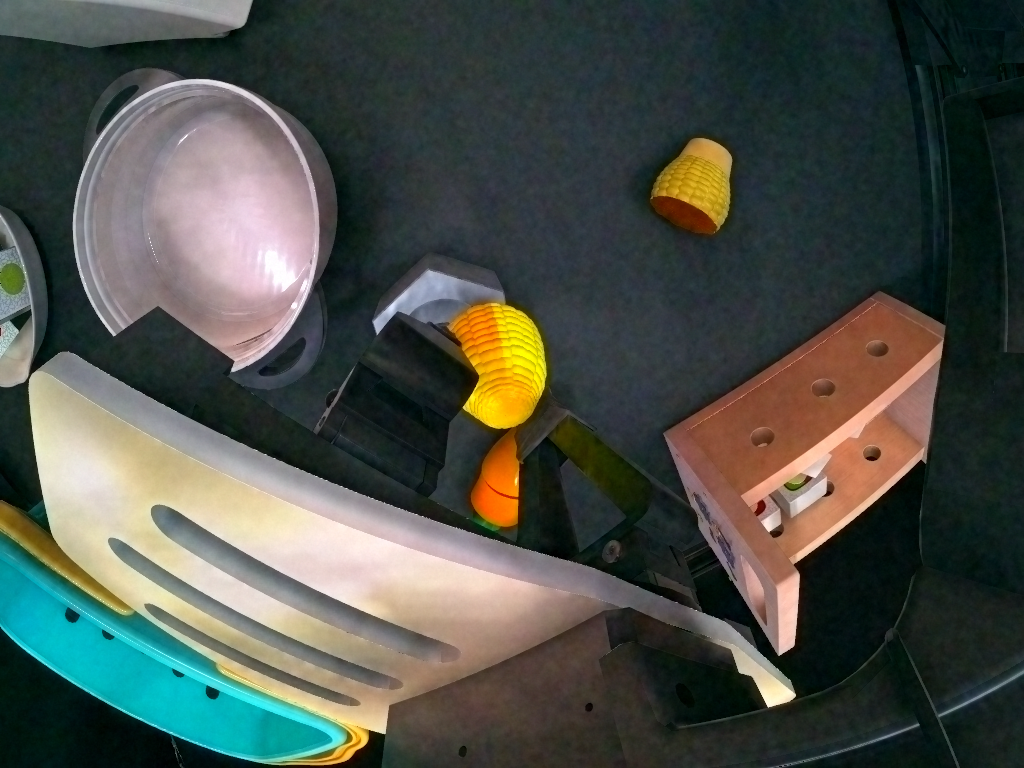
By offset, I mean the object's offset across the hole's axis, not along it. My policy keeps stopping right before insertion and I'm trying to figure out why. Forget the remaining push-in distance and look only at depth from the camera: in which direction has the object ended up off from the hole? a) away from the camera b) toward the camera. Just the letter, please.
b
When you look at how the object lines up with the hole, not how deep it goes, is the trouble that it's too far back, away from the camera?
No
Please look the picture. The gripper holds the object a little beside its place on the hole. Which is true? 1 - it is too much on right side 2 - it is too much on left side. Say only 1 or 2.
1
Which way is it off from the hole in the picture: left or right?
Right
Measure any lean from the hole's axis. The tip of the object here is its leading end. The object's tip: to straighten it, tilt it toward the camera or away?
Away, by 11°.
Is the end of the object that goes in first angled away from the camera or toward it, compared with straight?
toward
